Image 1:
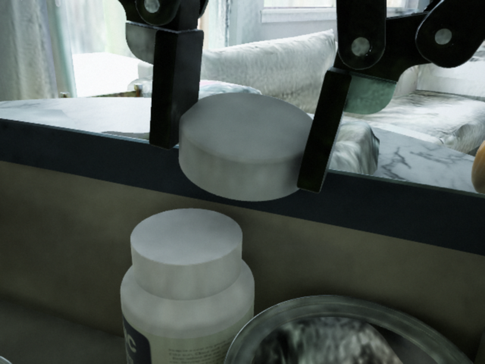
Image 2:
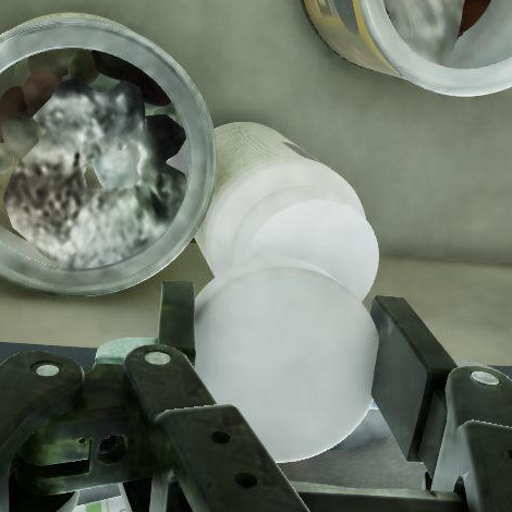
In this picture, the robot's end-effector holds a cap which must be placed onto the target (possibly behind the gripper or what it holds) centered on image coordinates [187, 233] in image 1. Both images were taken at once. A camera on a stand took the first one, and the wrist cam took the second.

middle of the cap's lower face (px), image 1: (245,160)
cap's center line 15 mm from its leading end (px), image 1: (249,123)
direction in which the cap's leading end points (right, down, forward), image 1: [-0.10, 0.80, 0.60]
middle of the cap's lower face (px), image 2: (271,348)
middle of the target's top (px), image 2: (311,267)
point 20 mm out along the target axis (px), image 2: (336,295)
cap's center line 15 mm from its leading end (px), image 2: (281,367)
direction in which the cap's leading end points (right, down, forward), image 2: [-0.04, -0.15, 0.99]
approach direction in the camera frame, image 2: [-0.17, -0.35, 0.92]
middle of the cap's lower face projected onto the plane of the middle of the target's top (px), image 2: (245,302)
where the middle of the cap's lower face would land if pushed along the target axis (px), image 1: (243,227)
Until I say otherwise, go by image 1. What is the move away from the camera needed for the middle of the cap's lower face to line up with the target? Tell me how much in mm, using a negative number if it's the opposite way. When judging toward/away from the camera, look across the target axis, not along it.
-4
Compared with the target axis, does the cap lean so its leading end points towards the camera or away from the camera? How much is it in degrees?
away, 13°
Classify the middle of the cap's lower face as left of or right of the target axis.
right
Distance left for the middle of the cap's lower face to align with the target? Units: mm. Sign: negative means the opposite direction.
21
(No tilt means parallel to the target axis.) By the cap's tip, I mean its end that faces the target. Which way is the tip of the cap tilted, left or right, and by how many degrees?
Left, 4 degrees
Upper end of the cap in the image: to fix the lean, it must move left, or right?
left
